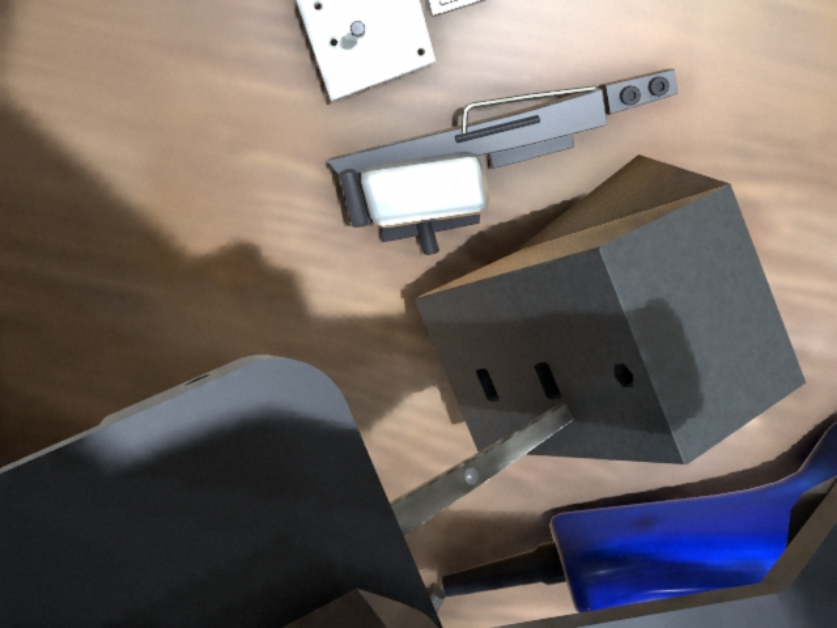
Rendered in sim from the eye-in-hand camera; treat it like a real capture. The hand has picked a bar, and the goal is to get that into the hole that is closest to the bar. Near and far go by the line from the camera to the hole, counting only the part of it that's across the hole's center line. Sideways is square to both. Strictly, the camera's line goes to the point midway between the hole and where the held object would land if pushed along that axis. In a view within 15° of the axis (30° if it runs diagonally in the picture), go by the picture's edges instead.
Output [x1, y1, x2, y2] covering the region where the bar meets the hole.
[480, 320, 660, 500]
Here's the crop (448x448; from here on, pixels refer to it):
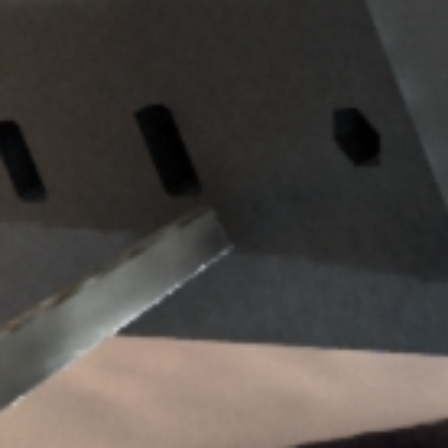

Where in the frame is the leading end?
[219, 225]

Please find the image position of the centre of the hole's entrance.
[167, 151]

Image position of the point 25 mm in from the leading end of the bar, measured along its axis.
[29, 344]

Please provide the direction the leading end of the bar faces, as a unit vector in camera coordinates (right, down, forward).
[0.79, -0.39, 0.47]

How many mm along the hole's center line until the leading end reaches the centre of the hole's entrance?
1.0 mm

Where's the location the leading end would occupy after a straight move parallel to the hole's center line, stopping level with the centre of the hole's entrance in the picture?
[226, 220]

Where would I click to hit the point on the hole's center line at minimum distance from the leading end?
[160, 155]

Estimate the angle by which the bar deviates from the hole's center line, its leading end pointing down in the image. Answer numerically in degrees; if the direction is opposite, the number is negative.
-1

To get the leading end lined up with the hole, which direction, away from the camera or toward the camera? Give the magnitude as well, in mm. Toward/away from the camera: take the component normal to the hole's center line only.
Away, 2.9 mm
